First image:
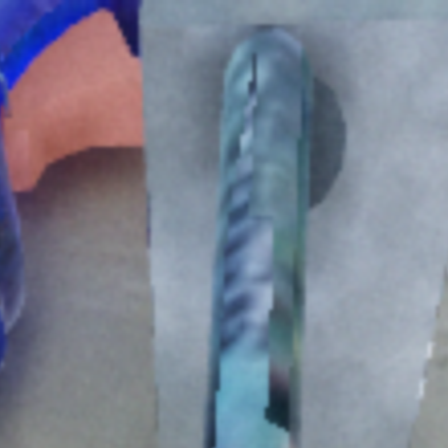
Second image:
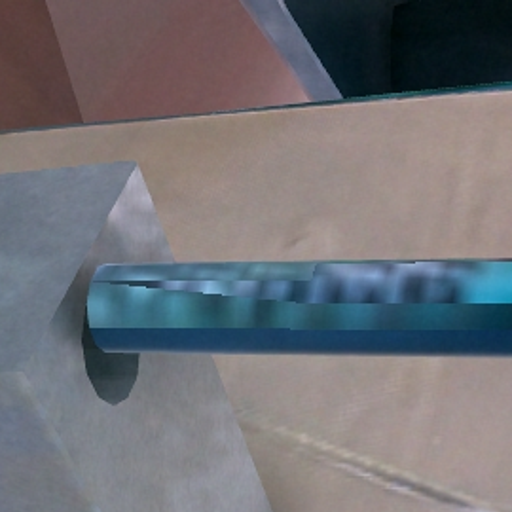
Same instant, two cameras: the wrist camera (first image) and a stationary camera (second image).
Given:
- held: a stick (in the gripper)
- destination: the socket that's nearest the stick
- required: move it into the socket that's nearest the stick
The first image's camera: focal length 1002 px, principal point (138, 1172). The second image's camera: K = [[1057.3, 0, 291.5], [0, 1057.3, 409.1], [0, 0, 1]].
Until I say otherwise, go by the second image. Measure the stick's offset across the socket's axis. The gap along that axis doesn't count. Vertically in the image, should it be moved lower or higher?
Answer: Lower
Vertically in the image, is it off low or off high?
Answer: High
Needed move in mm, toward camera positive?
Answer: -7 mm
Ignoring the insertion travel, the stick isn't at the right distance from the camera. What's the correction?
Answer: Move it farther from the camera.
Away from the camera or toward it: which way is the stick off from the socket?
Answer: toward
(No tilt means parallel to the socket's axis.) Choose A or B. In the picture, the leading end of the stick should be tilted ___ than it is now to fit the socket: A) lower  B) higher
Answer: A
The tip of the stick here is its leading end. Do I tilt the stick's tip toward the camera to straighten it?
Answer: No.
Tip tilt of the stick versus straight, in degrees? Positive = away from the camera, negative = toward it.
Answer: -3.1°
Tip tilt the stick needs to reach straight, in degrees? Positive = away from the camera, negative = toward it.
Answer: +3.1°
